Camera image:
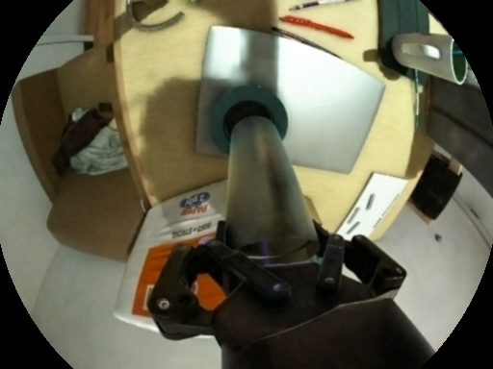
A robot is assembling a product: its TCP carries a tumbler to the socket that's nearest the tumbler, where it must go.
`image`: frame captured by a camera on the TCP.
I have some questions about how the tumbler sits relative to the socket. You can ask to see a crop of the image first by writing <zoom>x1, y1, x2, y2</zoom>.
<zoom>150, 60, 370, 280</zoom>
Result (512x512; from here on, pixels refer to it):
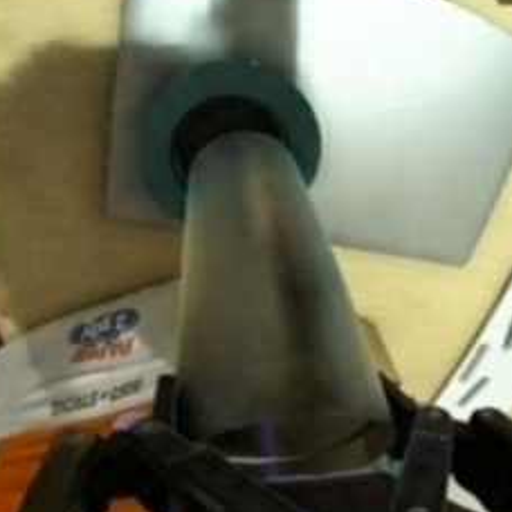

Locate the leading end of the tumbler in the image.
(243, 178)

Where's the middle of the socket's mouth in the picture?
(230, 153)

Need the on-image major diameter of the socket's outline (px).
111

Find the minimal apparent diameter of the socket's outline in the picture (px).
103

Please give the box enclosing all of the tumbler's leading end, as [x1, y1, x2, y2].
[189, 130, 296, 221]

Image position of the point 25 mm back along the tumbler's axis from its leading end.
(246, 198)

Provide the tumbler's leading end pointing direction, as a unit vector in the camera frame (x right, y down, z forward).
[-0.05, -0.72, 0.69]

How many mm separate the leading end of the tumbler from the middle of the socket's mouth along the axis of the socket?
Unclear at this size: about 0 to 17 mm. A closer look would help.

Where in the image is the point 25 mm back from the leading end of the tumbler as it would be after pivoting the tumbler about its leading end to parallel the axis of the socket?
(247, 193)

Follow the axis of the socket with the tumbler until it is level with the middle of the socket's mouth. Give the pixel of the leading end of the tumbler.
(242, 175)

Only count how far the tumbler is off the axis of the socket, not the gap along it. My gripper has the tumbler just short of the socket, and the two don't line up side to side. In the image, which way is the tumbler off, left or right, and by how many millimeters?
Right, 4.2 mm

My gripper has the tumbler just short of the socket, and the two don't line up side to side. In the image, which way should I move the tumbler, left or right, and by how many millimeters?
Left, 4.2 mm

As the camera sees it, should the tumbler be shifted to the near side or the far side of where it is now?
the near side

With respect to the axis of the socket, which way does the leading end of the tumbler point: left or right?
Right

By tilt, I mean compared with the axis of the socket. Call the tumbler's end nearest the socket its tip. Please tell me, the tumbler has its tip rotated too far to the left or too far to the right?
Too far to the right.

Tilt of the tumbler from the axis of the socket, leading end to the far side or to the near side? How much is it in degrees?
9° to the near side
